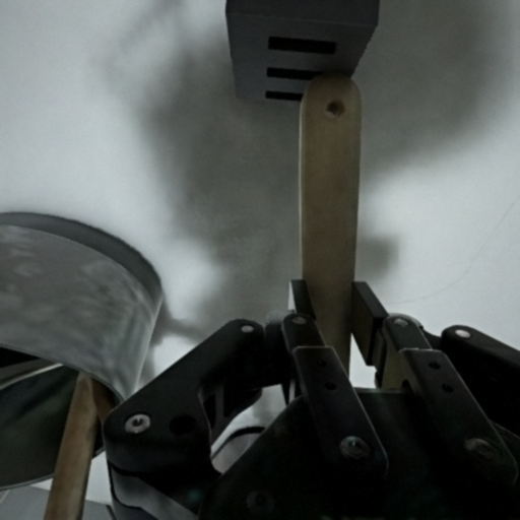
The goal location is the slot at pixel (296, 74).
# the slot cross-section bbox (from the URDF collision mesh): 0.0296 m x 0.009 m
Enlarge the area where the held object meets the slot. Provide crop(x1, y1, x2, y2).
crop(160, 0, 440, 280)
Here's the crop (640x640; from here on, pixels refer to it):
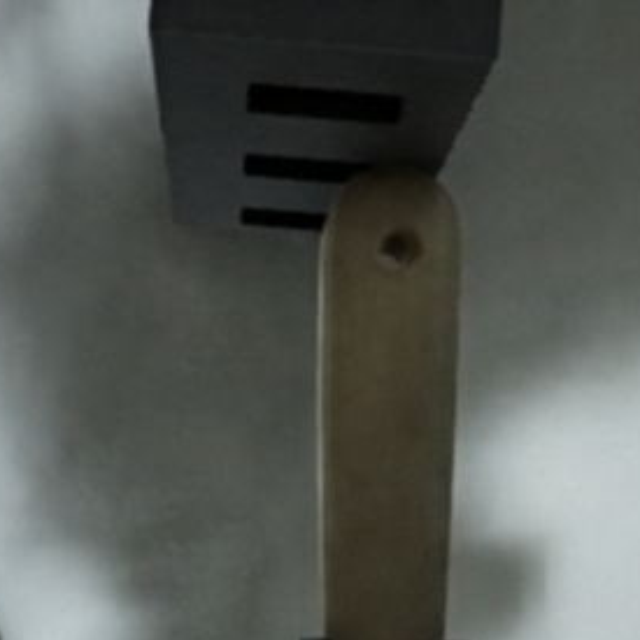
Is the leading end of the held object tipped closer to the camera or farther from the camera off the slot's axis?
Farther
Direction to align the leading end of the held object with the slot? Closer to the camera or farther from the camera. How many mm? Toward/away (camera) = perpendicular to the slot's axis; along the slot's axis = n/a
1 mm farther
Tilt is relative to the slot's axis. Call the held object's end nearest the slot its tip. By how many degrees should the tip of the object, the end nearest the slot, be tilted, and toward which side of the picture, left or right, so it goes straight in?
3.1° to the right
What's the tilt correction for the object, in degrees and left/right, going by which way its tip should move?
3.1° right
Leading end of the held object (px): (391, 174)
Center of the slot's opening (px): (311, 170)
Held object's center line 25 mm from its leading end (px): (389, 289)
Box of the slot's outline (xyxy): [242, 153, 383, 186]
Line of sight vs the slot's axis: 61.4 deg
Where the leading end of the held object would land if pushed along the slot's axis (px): (391, 169)
